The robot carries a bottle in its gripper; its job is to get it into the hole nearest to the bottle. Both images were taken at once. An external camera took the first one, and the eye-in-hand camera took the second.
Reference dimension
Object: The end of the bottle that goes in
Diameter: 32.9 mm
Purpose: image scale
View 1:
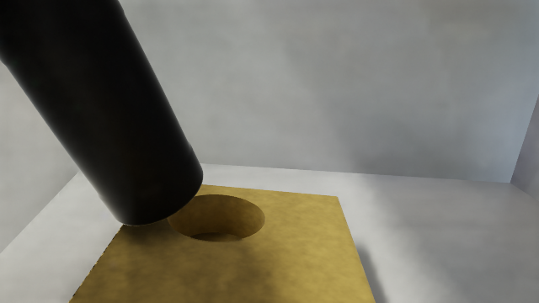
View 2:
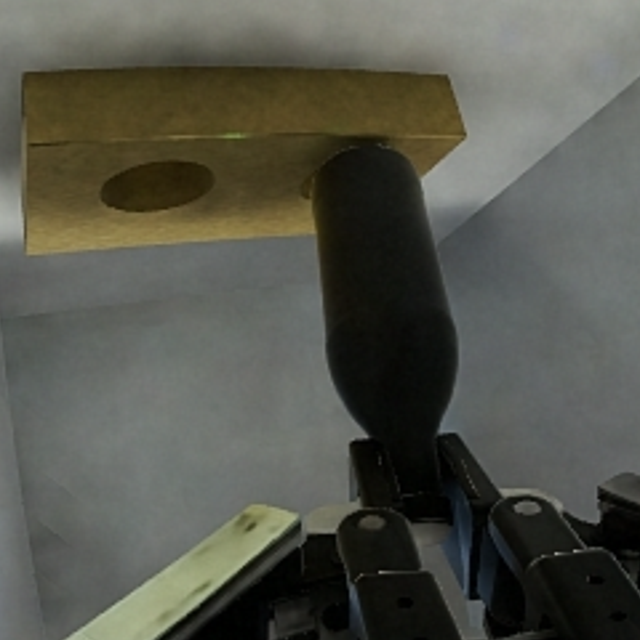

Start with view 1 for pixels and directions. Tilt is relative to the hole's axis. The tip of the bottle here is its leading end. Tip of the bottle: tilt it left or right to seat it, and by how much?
Left by 24°
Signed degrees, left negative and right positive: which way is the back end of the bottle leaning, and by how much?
-24°
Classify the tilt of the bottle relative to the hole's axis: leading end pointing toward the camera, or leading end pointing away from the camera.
Away
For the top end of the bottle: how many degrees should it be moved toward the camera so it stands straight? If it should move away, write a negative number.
-11°
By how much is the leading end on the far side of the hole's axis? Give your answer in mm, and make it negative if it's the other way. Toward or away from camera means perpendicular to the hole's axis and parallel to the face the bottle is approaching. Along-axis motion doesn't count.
-3.1
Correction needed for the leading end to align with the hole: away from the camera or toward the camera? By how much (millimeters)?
3.1 mm away
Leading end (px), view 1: (160, 193)
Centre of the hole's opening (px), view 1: (217, 215)
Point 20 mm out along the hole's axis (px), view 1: (219, 164)
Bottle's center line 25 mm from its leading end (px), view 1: (124, 133)
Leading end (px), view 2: (364, 185)
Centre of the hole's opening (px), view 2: (352, 180)
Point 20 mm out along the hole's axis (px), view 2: (365, 238)
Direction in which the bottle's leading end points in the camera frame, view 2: [-0.01, -0.81, 0.59]
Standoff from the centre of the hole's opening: 10.1 mm
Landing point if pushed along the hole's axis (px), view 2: (357, 154)
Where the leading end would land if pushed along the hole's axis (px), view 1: (160, 220)
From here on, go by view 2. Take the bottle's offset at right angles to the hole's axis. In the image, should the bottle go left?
Yes
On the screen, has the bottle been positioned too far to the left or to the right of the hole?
It has been positioned too far to the right.
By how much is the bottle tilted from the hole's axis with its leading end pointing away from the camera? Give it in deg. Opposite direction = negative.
27
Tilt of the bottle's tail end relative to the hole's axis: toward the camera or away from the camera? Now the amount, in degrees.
27° toward
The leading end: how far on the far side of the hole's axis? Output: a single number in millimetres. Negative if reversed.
-19.6
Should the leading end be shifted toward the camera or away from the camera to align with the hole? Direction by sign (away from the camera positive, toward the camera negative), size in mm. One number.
19.6
